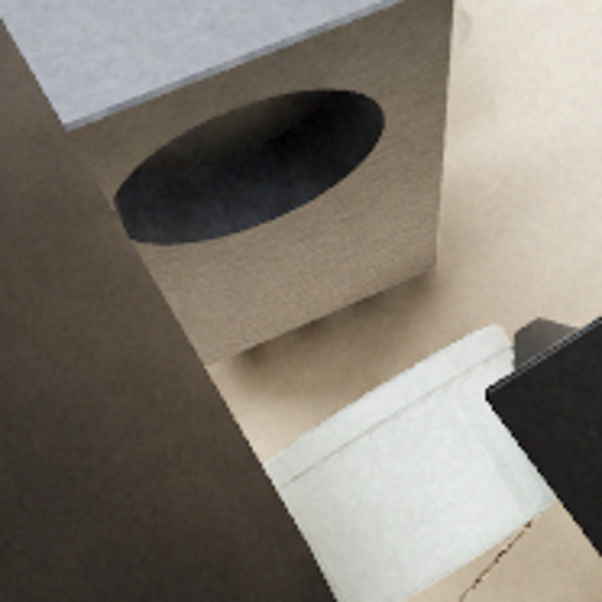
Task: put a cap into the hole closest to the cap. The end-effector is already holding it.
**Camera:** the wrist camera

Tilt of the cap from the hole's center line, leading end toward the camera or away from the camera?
toward
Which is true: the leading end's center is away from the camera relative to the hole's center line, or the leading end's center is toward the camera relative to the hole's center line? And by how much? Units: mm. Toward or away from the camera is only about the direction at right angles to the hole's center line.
0.6 mm toward
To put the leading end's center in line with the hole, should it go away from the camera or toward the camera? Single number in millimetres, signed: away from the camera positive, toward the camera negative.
0.6
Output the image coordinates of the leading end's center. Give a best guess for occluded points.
(379, 397)
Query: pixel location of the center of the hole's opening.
(252, 172)
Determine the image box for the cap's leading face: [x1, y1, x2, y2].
[256, 322, 498, 472]
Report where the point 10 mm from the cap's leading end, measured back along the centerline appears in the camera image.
(425, 474)
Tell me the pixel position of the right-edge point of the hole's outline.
(384, 116)
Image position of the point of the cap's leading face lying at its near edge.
(379, 385)
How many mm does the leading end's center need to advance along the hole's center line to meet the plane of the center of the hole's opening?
32.5 mm
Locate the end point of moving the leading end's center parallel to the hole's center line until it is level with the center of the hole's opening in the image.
(277, 160)
